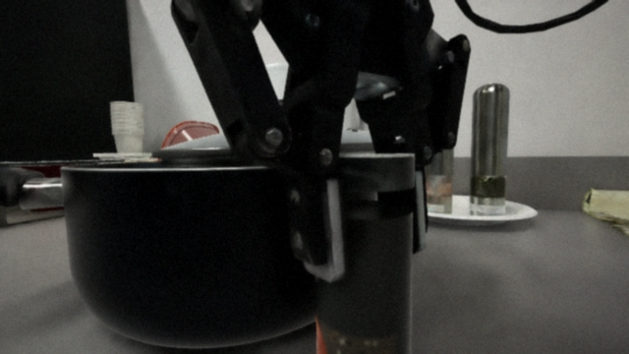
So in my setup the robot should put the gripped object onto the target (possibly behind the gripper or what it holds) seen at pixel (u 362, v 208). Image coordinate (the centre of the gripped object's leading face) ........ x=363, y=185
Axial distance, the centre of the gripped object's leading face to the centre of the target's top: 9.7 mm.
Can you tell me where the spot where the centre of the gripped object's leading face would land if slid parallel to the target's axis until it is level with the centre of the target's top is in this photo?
x=363, y=207
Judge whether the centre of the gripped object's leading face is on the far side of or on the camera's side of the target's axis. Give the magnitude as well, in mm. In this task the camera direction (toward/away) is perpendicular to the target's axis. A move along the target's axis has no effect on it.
far side, 0.5 mm
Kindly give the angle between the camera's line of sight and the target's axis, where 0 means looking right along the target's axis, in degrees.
79 degrees
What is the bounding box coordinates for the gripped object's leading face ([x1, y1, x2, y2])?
[314, 180, 414, 191]
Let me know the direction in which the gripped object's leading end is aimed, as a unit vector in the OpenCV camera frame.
[0.01, 1.00, 0.08]
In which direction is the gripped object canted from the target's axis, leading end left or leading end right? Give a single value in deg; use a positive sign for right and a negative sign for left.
0
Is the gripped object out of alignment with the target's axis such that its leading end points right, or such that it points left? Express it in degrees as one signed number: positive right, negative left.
0
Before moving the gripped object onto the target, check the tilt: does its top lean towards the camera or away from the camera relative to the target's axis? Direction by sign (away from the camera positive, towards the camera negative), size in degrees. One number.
0
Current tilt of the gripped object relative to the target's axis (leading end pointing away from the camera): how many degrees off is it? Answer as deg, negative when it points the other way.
0
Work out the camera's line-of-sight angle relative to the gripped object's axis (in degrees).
83 degrees
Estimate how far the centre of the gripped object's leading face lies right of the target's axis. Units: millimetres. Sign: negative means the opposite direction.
0.2
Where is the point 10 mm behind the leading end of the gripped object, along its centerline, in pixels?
x=363, y=161
